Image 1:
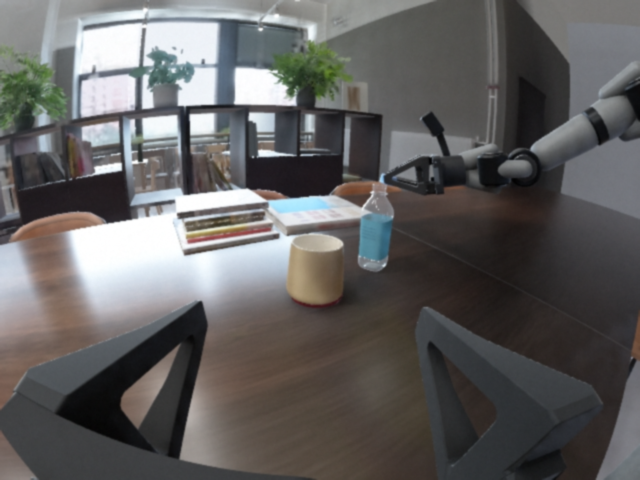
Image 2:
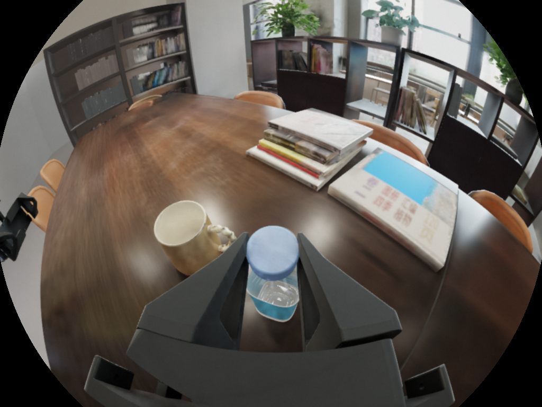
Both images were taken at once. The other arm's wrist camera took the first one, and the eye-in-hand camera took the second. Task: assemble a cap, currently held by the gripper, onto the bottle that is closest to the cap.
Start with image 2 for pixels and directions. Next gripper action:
Tilt the cap's top 11.2 degrees to the far side, pivoting on its bottom. Move the cap 3.1 mm right and 14.3 mm to the far side. Then slide it straight on.
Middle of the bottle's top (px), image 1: (379, 184)
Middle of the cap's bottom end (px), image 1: (387, 183)
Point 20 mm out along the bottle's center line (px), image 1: (380, 173)
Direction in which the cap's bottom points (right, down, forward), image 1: [-0.22, 0.90, 0.38]
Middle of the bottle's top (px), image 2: (277, 241)
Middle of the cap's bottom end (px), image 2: (273, 257)
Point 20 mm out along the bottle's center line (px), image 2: (277, 222)
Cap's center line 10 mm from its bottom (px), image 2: (272, 252)
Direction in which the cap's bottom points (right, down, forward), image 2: [0.02, 0.56, 0.83]
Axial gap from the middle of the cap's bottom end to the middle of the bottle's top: 2.9 mm
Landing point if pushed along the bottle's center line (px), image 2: (273, 259)
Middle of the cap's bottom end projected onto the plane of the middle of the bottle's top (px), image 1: (387, 185)
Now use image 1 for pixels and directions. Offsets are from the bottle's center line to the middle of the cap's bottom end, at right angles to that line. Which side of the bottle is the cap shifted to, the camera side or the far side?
The camera side, 3.5 mm.
